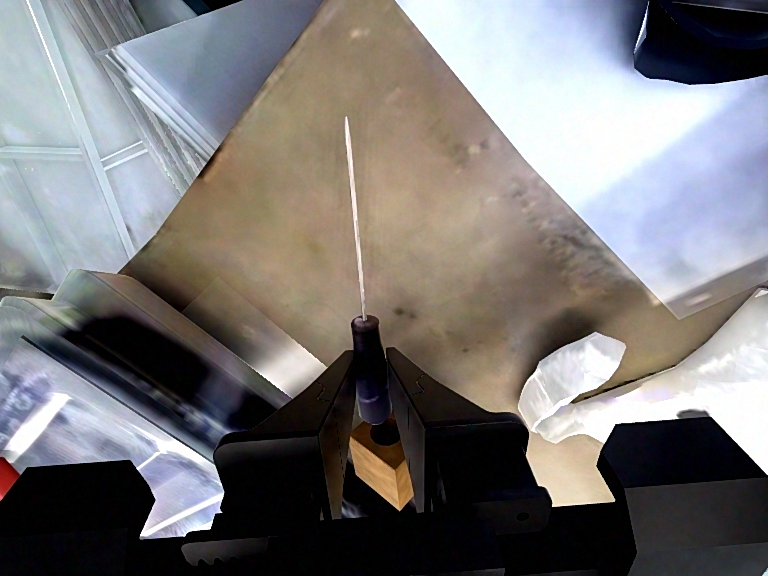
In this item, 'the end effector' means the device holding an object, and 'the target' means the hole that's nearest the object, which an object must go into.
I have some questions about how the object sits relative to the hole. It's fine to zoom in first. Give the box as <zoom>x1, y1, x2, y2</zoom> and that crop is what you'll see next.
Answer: <zoom>300, 320, 470, 490</zoom>
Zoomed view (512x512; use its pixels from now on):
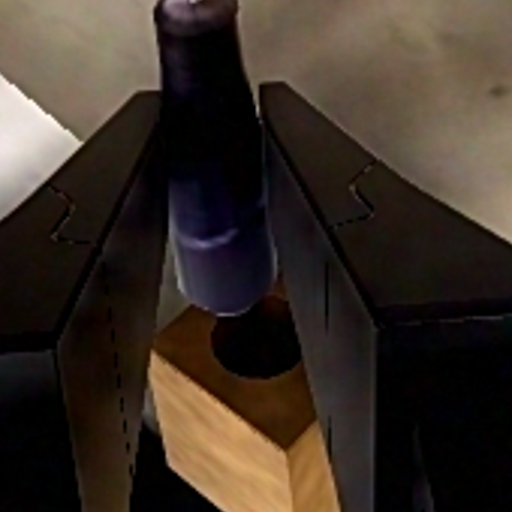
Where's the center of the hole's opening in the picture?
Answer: (260, 335)
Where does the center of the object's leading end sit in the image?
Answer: (229, 292)
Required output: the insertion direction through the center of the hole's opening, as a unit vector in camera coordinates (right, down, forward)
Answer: [0.08, 0.83, 0.55]
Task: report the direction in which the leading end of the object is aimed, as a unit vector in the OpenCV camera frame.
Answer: [0.07, 0.85, 0.52]
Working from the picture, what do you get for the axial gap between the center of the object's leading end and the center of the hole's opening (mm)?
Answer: 18 mm
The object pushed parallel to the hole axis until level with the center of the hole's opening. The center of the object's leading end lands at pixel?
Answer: (239, 363)
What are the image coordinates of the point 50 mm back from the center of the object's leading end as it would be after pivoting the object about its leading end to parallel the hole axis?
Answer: (195, 50)
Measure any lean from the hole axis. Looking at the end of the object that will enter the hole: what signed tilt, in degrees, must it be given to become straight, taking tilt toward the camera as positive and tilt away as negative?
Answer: -2°
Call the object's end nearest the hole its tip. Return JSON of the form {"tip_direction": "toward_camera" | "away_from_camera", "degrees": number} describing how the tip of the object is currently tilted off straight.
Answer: {"tip_direction": "toward_camera", "degrees": 2}
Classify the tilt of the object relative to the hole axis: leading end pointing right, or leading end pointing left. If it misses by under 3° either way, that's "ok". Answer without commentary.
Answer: ok
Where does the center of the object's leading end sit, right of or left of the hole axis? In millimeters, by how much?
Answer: Left, 4 mm
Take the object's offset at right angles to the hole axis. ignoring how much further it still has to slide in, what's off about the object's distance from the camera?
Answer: it's too close
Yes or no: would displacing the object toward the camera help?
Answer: No
